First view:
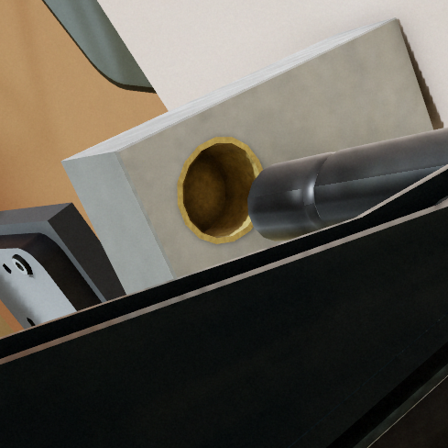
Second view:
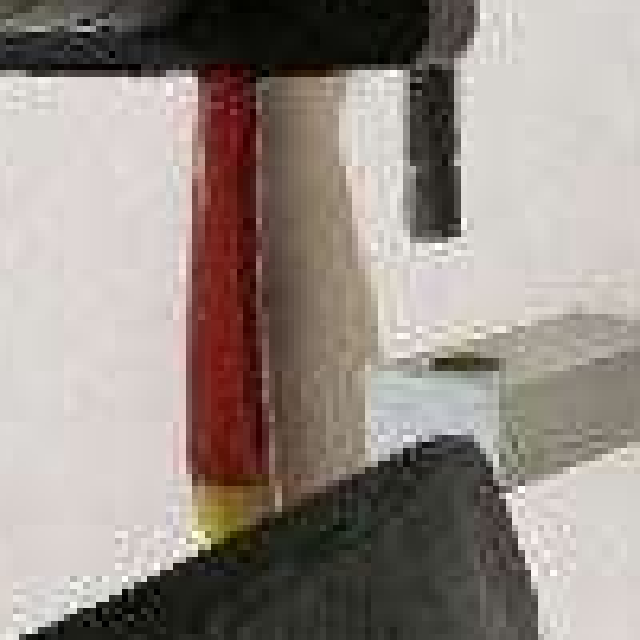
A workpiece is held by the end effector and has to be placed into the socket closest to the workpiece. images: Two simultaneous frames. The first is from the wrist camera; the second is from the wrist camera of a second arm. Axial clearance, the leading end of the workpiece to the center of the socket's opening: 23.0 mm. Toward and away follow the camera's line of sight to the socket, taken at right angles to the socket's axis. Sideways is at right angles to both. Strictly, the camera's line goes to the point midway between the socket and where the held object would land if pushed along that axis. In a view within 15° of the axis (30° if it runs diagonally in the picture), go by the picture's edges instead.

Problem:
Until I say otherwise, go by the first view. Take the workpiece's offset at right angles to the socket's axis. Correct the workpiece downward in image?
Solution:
No

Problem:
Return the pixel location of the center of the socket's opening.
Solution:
[223, 190]

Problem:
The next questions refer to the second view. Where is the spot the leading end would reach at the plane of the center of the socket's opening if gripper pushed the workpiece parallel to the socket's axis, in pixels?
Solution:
[437, 371]

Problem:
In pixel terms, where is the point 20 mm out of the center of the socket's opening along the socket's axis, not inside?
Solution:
[467, 250]

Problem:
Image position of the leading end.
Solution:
[433, 238]

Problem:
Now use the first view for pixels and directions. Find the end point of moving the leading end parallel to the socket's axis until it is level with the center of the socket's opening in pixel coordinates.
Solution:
[180, 210]

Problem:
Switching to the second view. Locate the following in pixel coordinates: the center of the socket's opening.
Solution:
[469, 364]

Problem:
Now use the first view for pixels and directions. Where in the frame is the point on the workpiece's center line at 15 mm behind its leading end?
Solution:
[351, 191]

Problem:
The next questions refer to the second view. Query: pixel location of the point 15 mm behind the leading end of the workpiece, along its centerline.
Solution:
[430, 150]

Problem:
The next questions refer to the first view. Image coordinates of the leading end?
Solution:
[275, 203]

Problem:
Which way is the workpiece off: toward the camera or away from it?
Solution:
Toward the camera, 8.3 mm.

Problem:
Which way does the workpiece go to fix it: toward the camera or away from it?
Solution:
Away from the camera, 8.3 mm.

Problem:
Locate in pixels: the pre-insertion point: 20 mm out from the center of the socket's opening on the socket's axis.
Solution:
[305, 182]

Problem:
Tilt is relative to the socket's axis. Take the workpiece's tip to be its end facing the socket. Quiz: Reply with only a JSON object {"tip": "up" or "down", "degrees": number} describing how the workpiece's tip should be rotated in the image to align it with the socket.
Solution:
{"tip": "up", "degrees": 2.8}

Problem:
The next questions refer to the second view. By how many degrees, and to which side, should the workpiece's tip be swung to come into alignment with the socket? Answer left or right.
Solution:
1.7 degrees, left

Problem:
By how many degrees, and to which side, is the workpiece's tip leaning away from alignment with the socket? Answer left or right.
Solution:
1.7 degrees, right

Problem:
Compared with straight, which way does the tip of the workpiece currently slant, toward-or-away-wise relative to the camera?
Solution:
Toward the camera

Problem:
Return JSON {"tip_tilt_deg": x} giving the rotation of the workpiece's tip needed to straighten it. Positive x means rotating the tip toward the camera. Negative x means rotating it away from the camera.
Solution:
{"tip_tilt_deg": -2.2}
